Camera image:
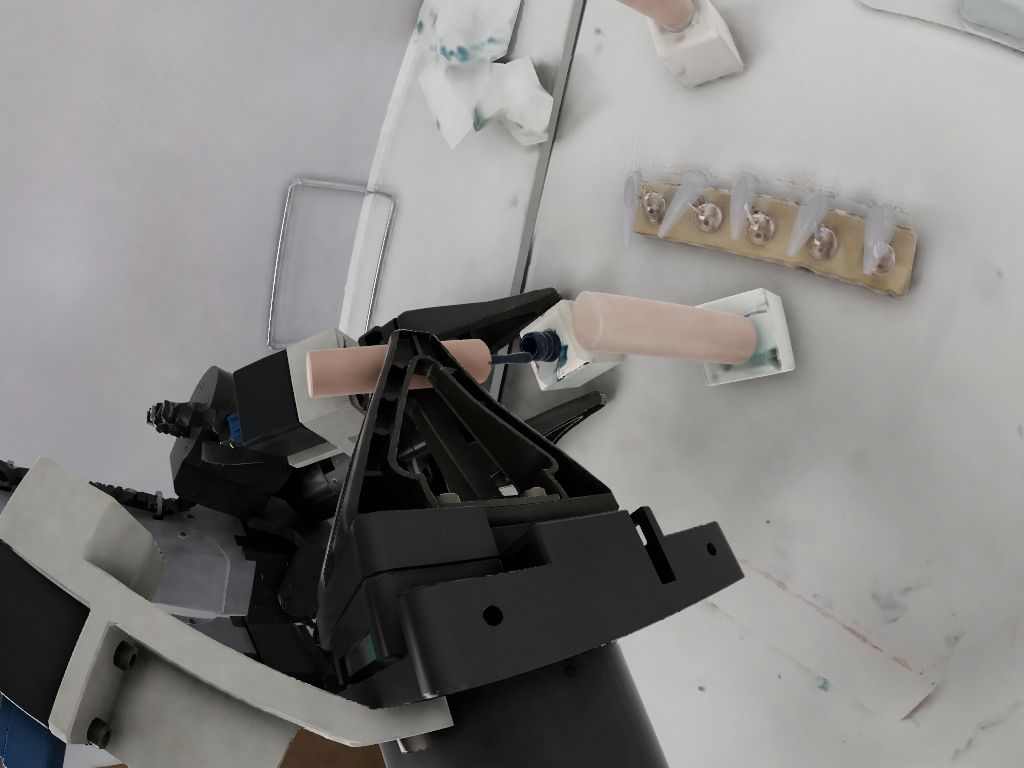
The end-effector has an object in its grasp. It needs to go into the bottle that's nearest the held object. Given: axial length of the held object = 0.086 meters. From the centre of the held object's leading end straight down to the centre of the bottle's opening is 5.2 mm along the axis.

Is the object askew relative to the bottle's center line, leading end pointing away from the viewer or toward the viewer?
Toward

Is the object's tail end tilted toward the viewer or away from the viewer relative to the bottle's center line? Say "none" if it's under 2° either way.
Away

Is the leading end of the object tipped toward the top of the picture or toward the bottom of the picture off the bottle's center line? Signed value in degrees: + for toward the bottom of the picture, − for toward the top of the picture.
-1.2

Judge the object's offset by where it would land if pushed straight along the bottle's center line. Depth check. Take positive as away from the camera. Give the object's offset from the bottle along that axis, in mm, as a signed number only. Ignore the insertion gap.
-5.9

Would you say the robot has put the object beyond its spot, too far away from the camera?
No

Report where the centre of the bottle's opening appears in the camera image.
[528, 346]

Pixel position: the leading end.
[530, 357]

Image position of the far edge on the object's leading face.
[526, 357]

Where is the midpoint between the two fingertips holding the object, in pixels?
[404, 354]

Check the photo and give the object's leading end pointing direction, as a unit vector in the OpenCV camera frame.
[0.76, -0.09, 0.65]

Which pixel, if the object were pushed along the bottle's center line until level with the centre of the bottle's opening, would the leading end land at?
[539, 357]
